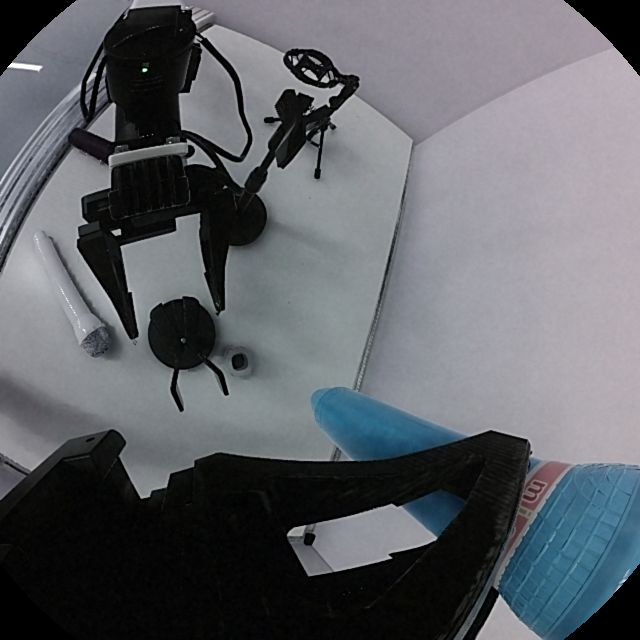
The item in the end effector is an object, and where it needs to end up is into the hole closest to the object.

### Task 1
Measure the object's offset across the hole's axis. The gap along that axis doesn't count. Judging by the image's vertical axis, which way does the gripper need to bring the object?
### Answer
Up
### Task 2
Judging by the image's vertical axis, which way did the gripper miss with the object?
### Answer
Down
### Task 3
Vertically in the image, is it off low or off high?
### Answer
Low
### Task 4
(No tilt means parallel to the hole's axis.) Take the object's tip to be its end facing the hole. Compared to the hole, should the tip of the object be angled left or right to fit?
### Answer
Left.
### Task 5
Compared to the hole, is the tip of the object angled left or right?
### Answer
Right.
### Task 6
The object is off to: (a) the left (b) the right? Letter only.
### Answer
b
